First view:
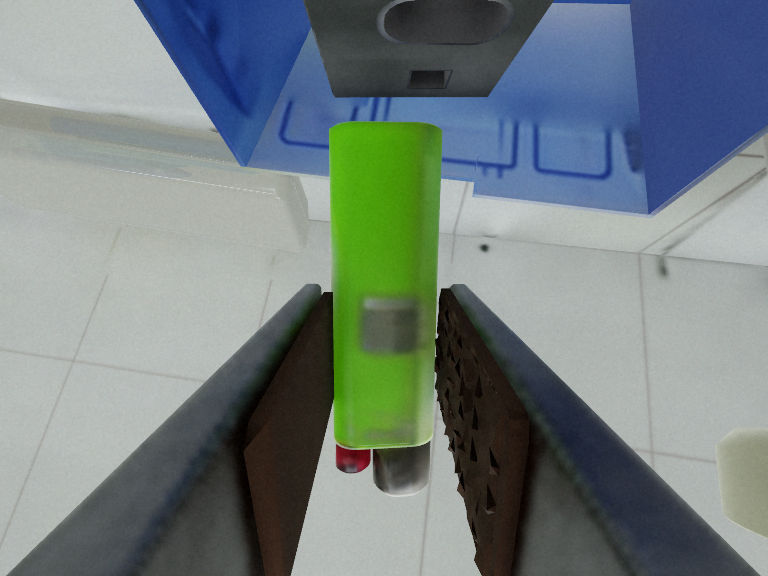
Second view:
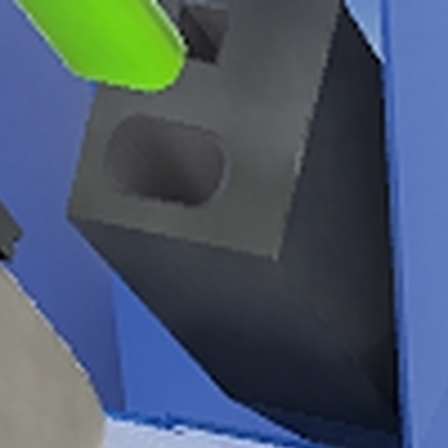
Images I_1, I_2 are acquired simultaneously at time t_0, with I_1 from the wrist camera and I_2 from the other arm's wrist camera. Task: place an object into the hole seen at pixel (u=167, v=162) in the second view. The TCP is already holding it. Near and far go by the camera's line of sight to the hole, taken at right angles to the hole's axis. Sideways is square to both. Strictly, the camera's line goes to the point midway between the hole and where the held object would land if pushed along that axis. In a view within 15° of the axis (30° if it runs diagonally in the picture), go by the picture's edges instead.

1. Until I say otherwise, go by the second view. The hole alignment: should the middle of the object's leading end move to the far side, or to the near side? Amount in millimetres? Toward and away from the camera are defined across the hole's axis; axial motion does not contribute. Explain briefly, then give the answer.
The second view: leading end at (131, 57), hole at (167, 162)
The first view: leading end at (385, 126), hole at (444, 23)
Let g be the gap along the axis, d the offset away from the second view's camera, and s the offset to the right in the second view
s ≈ 7.2 mm
In the second view it looks 11.6 mm out along the axis: 0.82 g + 0.57 d - 0.01 s = 11.6
In the first view it looks -12.6 mm across the axis (right is positive): 0.72 d - 0.7 s = -12.6
Solving: g = 21.5 mm, d = -10.5 mm
So: Far side, 10.5 mm
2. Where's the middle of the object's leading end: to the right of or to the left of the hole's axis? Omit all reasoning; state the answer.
Right
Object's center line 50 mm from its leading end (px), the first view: (385, 345)
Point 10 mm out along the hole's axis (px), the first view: (443, 72)
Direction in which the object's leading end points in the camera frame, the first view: [0.00, -0.99, -0.11]
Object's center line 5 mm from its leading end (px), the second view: (109, 28)
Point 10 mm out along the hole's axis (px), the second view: (125, 109)
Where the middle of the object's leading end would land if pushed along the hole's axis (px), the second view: (221, 174)
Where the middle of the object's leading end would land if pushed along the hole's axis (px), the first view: (385, 23)
